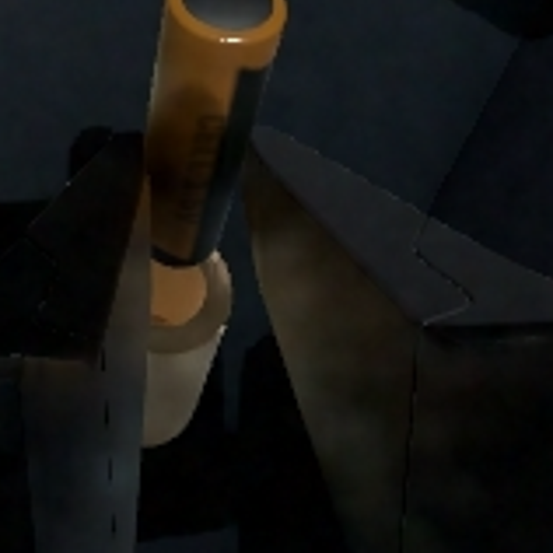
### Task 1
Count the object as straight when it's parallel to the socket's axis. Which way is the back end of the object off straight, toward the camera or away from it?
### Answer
Away from the camera, by 2°.
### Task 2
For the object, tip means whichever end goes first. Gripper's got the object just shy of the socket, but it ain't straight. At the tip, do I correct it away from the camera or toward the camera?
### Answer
Away
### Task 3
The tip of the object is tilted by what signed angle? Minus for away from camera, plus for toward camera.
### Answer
+2°
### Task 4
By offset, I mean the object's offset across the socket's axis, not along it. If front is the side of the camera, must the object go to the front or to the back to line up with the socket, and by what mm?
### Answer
To the back, 1.7 mm.
